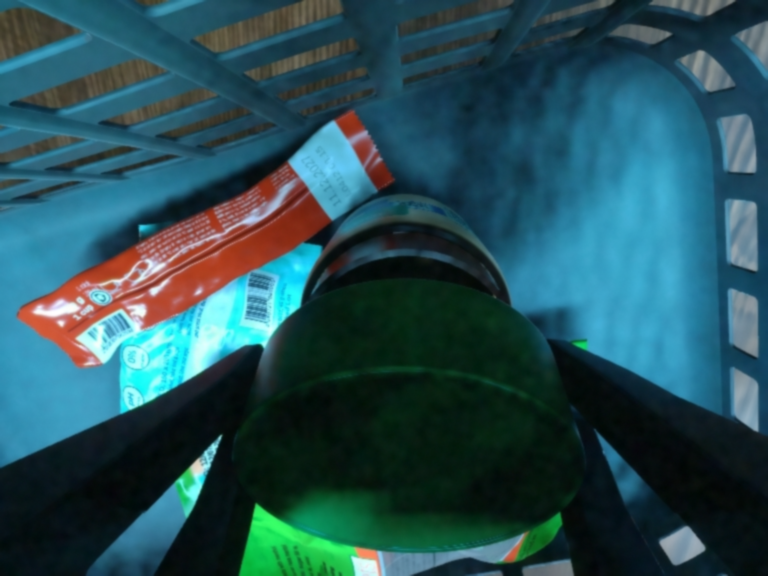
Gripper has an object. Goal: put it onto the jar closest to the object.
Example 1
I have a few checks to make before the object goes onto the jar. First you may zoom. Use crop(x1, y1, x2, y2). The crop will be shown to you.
crop(150, 146, 580, 576)
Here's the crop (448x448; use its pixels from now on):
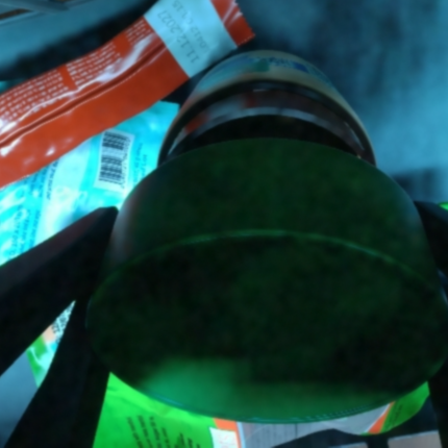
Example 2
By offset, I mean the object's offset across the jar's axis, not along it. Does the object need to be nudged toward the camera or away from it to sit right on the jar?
Toward it
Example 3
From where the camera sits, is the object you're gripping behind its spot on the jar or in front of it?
Behind
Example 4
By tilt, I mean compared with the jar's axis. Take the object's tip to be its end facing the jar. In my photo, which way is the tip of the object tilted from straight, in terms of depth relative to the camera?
Toward the camera
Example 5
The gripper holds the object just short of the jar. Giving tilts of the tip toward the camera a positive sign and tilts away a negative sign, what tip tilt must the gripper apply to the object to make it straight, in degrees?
-19°
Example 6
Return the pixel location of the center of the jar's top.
[266, 223]
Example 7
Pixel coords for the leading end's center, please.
[266, 258]
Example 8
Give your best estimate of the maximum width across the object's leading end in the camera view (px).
309 px
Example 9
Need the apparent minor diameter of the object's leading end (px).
199 px
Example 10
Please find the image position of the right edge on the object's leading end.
[420, 259]
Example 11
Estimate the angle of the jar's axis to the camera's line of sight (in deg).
28 degrees
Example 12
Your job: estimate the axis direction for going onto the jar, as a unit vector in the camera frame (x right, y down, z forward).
[0.04, -0.32, 0.95]
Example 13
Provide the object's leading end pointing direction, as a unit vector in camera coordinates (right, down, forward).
[0.04, -0.62, 0.78]
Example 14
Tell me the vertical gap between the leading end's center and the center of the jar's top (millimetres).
14.6 mm
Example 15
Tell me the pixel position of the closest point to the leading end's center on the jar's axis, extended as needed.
[267, 255]
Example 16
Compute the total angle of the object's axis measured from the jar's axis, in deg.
19 degrees
